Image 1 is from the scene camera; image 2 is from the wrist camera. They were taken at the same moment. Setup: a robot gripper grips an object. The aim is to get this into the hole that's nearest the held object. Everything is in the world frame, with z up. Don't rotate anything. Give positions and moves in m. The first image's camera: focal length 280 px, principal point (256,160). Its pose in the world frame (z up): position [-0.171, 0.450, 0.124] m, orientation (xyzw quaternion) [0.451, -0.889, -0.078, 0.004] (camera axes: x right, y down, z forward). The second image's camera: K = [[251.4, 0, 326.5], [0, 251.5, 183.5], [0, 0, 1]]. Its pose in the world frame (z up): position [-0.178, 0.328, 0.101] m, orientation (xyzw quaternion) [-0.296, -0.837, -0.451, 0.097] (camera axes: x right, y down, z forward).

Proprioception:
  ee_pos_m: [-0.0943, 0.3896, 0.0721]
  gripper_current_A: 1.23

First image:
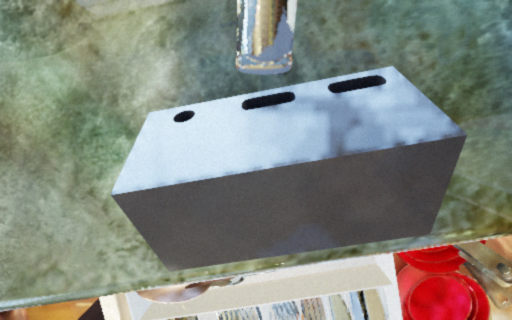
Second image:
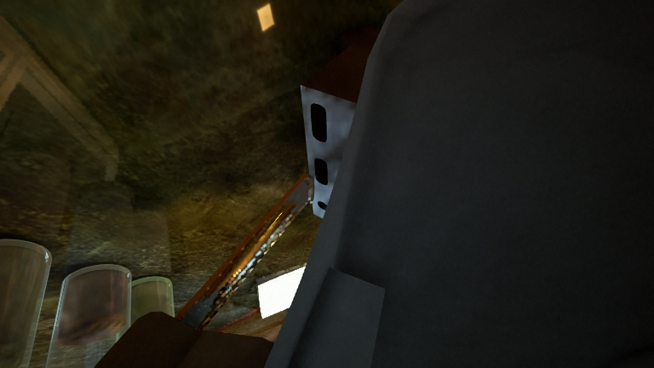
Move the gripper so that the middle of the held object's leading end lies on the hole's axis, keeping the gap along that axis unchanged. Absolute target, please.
[-0.0941, 0.3897, 0.0719]
